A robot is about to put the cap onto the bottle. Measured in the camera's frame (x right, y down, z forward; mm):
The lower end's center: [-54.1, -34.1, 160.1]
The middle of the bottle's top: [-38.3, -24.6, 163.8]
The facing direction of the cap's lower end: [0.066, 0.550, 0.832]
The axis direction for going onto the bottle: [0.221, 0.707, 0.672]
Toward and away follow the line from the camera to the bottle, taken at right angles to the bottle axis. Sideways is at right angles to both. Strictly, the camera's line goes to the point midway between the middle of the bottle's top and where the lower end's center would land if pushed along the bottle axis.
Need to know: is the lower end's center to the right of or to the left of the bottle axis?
Left
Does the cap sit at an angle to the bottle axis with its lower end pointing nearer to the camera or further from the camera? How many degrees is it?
Further, 15°
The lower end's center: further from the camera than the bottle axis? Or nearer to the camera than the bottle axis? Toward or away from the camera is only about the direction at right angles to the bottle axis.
Further
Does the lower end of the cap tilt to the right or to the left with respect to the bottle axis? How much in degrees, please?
Left, 2°
